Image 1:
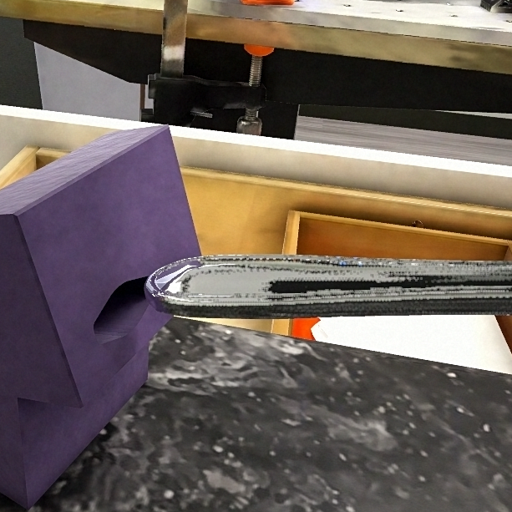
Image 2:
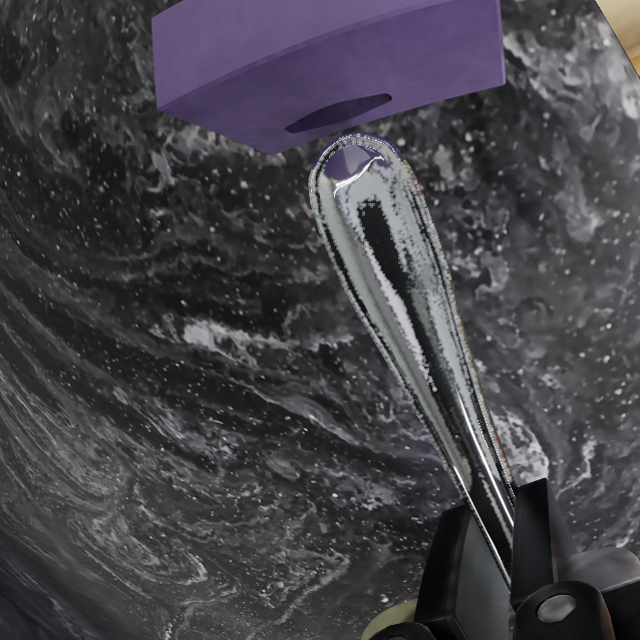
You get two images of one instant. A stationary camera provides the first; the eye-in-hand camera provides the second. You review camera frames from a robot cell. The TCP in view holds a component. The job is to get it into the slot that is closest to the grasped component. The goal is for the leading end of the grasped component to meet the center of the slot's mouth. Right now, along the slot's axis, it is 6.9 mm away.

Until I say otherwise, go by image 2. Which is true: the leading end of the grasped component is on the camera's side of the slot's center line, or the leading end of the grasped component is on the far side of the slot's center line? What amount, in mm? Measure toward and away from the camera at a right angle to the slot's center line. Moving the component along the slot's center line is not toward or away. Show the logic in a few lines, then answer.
Image 2: leading end at (340, 136), slot at (337, 113)
Image 1: leading end at (148, 284), slot at (125, 308)
Let g be the gap along the axis, d the offset away from image 2's camera, and s the offset to the right in image 2
s ≈ -0.4 mm
In image 2 it looks 4.4 mm out along the axis: 0.93 g + 0.36 d = 4.4
In image 1 it looks -5.3 mm across the axis (down is positive): 0.96 d - 0.27 s = -5.3
Solving: g = 6.9 mm, d = -5.6 mm
Answer: camera's side, 5.6 mm
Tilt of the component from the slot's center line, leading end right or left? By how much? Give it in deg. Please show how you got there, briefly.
Leading end at (340, 136)
50 mm back along its center line: (443, 386)
If it were straight, that would be at (404, 400)
The difference has a component of 41.0 px right
At about 5.43 px/mm, that's 41.0 / 5.43 = 7.6 mm
Its tail end leans asin(7.6 / 50) = 9° that way, so its leading end points left
Answer: left, 9°
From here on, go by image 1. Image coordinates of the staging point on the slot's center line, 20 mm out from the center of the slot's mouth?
(206, 313)
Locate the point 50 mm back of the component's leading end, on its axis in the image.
(405, 281)
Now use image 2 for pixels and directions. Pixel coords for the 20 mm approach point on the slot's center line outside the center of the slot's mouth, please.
(358, 208)
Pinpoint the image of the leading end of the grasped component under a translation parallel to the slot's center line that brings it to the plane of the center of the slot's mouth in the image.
(333, 103)
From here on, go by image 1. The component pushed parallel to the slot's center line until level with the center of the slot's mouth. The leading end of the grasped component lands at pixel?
(121, 283)
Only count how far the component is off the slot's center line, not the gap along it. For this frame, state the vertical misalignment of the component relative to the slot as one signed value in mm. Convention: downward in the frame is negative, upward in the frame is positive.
+5.3 mm
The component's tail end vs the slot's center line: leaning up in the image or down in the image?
up
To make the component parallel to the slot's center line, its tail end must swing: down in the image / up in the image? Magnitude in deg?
down, 2°
